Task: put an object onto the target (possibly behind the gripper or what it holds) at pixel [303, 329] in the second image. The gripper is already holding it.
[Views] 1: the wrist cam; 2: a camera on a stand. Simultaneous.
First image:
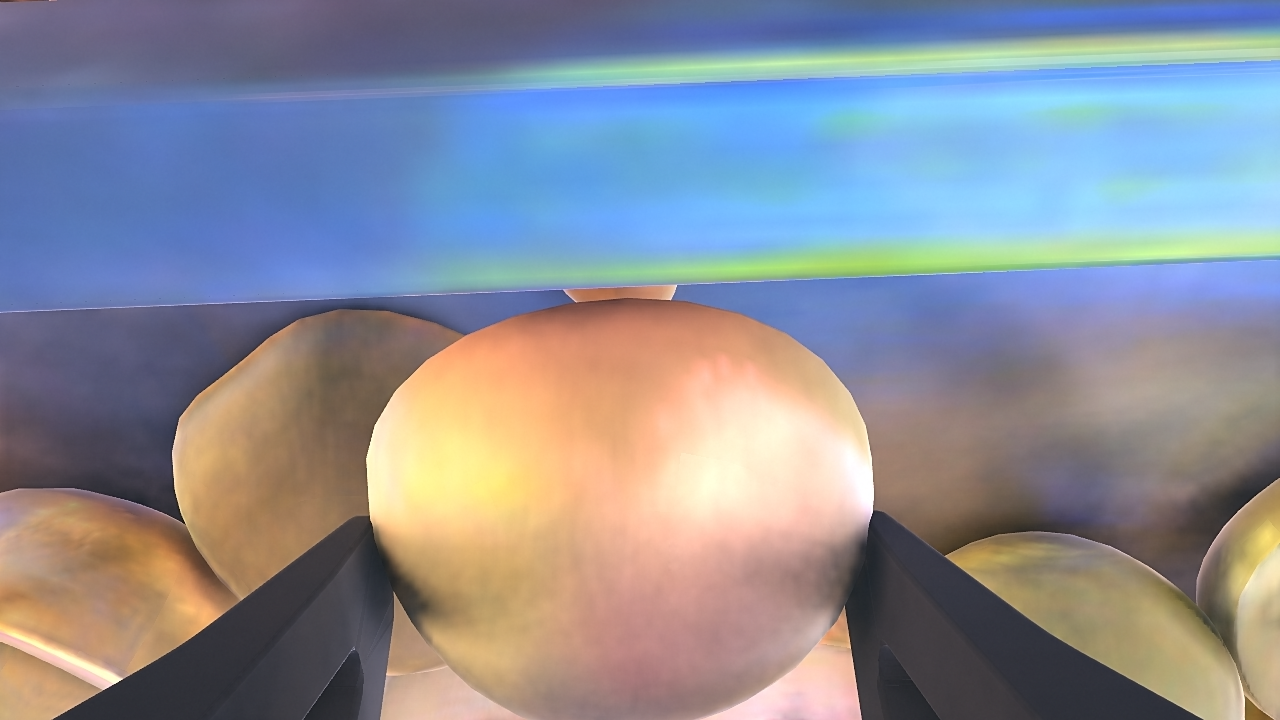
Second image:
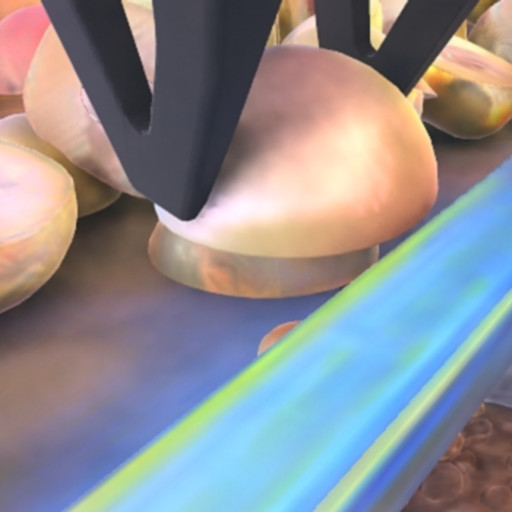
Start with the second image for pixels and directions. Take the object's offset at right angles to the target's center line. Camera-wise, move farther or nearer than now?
Farther
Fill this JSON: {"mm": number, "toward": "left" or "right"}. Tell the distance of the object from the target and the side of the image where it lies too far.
{"mm": 1, "toward": "right"}
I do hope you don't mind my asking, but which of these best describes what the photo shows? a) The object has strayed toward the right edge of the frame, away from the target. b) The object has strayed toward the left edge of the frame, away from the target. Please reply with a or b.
a
